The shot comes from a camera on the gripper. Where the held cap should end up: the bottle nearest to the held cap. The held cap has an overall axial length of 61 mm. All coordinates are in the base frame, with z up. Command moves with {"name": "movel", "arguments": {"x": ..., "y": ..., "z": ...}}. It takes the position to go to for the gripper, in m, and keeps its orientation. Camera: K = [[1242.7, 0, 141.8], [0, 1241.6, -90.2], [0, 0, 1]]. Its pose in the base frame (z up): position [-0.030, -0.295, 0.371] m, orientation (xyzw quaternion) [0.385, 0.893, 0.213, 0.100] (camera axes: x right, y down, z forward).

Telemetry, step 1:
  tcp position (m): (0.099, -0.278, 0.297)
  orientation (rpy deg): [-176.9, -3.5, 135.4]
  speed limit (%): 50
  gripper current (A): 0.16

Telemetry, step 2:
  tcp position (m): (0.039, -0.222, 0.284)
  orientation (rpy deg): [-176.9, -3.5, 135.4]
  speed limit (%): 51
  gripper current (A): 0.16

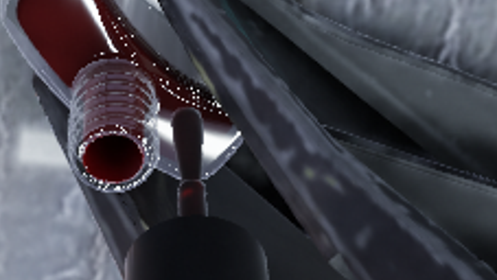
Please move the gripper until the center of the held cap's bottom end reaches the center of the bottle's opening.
{"name": "movel", "arguments": {"x": 0.051, "y": -0.224, "z": 0.283}}
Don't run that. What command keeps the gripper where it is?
{"name": "movel", "arguments": {"x": 0.039, "y": -0.222, "z": 0.284}}
